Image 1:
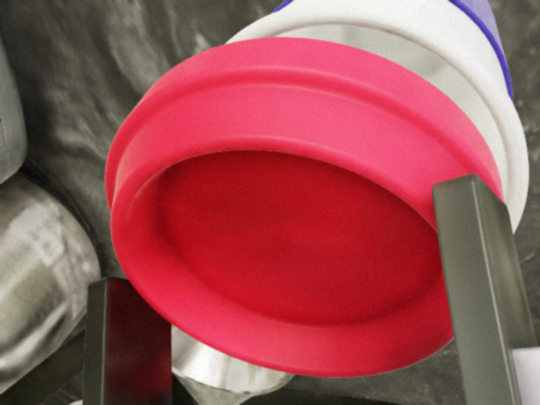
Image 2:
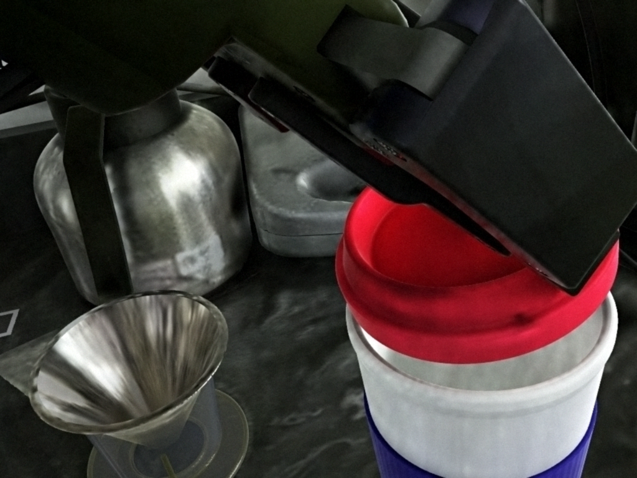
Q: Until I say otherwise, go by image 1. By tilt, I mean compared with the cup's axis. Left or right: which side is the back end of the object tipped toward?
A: Right

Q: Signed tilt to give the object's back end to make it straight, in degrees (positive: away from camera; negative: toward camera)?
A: -8°

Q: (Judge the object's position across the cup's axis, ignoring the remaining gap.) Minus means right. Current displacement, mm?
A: 5.9 mm

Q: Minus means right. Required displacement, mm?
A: -5.9 mm

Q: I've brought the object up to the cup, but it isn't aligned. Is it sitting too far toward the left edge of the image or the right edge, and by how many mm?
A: The left edge, 5.9 mm
